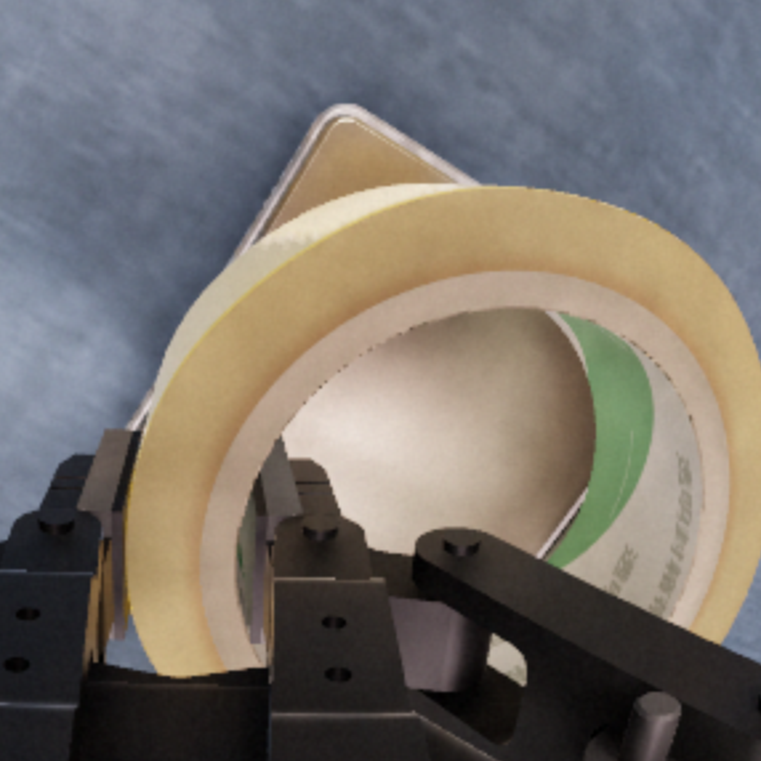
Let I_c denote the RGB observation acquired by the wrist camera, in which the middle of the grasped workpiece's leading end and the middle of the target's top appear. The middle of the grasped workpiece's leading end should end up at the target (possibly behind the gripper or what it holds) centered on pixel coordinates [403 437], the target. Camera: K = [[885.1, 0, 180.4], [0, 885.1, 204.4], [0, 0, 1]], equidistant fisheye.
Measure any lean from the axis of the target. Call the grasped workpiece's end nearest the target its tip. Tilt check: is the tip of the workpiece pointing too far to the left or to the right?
right
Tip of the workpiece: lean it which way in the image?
Left
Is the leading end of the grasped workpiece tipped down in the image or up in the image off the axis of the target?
Down
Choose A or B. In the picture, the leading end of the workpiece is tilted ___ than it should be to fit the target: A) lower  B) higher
A
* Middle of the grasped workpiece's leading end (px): (418, 453)
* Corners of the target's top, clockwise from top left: (338, 103), (690, 337), (439, 678), (77, 522)
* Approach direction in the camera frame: [-0.03, -0.18, 0.98]
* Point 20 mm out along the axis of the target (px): (430, 480)
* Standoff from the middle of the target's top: 0.93 cm
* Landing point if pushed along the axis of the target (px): (406, 434)
